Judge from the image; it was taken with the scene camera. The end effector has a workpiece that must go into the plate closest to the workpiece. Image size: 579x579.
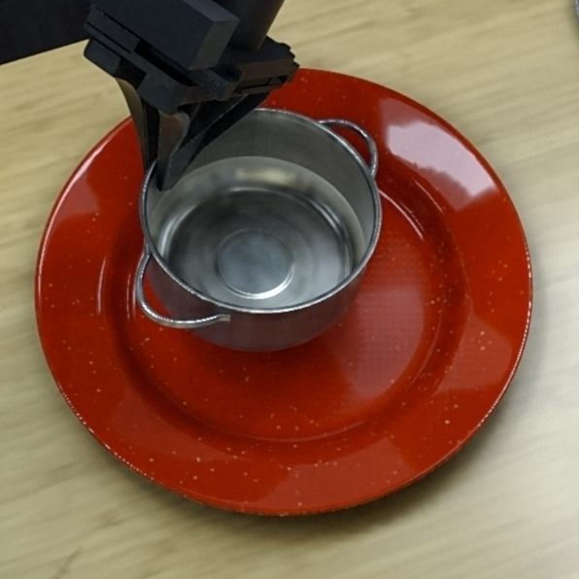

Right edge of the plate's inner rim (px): (521, 276)

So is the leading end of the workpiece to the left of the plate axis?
Yes
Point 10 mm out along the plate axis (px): (285, 269)
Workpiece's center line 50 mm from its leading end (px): (260, 212)

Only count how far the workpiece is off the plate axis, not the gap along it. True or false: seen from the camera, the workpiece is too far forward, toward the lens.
False
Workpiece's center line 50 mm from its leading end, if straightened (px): (253, 219)

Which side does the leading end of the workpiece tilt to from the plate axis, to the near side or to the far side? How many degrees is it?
Near side, 5°
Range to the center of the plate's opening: 126.5 cm
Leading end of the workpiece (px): (254, 263)
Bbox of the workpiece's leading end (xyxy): [157, 182, 350, 347]
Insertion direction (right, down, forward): [-0.08, 0.47, 0.88]

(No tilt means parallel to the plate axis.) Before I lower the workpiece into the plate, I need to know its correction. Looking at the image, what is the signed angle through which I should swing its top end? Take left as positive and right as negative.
4°

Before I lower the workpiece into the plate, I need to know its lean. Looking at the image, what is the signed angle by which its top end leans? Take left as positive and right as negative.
-4°
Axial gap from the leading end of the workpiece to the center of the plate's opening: 5 mm
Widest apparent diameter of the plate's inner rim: 476 px
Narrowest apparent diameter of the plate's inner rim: 426 px
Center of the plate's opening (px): (285, 277)
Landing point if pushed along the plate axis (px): (254, 267)
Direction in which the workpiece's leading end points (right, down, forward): [-0.15, 0.54, 0.83]
